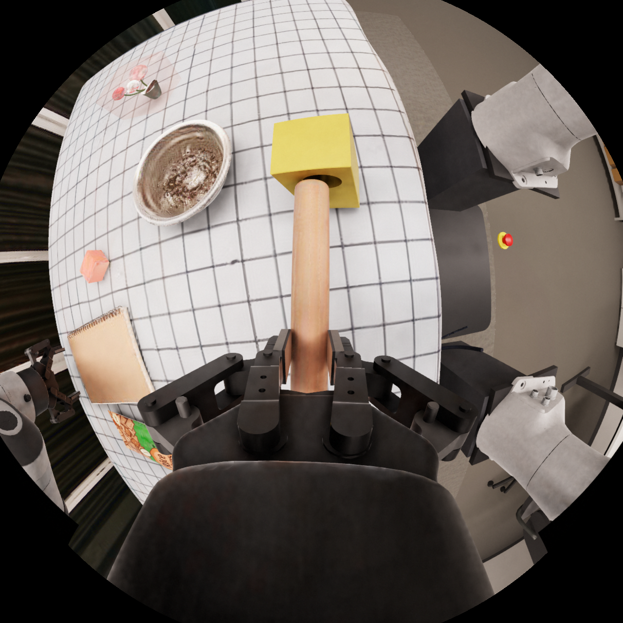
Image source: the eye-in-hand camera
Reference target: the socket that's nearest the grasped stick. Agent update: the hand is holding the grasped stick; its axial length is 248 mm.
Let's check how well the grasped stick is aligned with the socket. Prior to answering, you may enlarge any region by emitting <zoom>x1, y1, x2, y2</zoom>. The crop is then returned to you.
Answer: <zoom>240, 170, 390, 320</zoom>
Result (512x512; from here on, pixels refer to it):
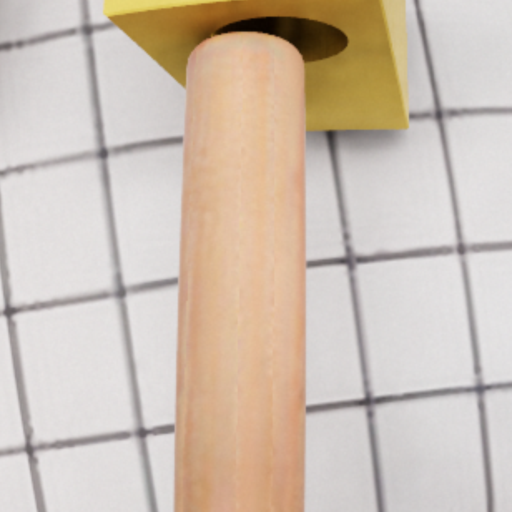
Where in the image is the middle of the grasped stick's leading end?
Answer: (245, 54)
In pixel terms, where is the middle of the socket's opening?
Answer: (278, 42)
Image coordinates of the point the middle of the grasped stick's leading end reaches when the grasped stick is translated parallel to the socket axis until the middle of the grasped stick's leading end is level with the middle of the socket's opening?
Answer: (245, 40)
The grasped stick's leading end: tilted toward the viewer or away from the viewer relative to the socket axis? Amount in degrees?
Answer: 11° away
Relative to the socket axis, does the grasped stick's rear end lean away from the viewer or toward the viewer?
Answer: toward
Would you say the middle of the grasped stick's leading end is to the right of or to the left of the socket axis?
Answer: left
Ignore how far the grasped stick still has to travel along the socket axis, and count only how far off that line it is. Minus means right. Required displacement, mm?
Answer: -7.8 mm
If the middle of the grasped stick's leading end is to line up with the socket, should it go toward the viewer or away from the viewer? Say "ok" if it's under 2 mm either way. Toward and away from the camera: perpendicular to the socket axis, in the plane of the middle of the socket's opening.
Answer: ok
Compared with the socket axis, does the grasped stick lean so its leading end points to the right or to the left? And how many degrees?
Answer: 0°
